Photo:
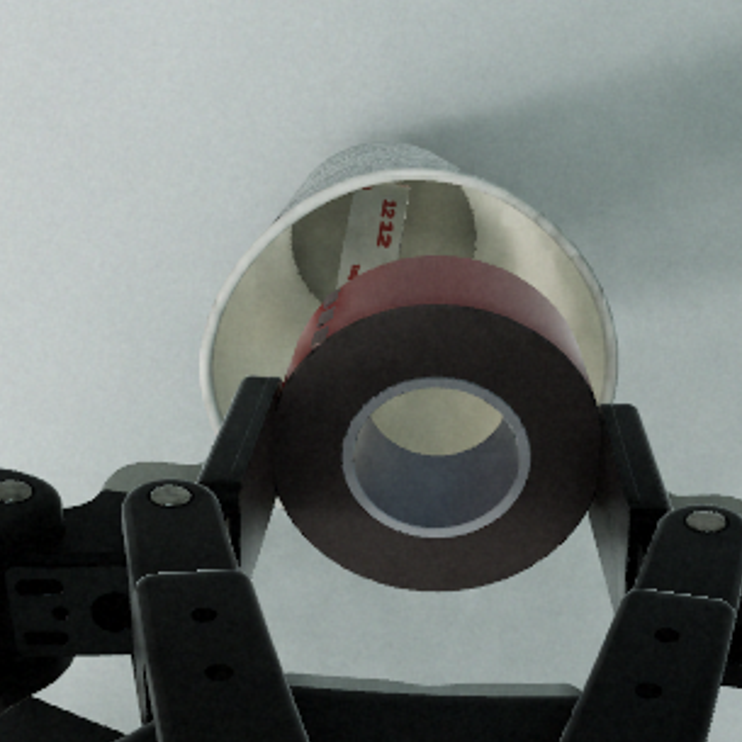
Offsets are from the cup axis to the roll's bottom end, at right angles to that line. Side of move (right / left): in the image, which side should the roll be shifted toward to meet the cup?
Left

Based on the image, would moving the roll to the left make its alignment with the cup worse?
No

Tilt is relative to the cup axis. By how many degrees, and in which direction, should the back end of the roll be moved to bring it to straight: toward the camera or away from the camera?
2°, toward the camera

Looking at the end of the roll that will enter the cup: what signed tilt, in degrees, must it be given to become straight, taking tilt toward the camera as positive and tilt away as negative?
-2°

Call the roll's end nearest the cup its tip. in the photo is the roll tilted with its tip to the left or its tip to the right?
right

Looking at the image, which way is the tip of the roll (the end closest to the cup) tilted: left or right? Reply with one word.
right

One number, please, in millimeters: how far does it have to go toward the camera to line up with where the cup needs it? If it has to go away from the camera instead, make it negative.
-8 mm

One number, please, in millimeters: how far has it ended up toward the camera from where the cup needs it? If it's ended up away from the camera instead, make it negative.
+8 mm
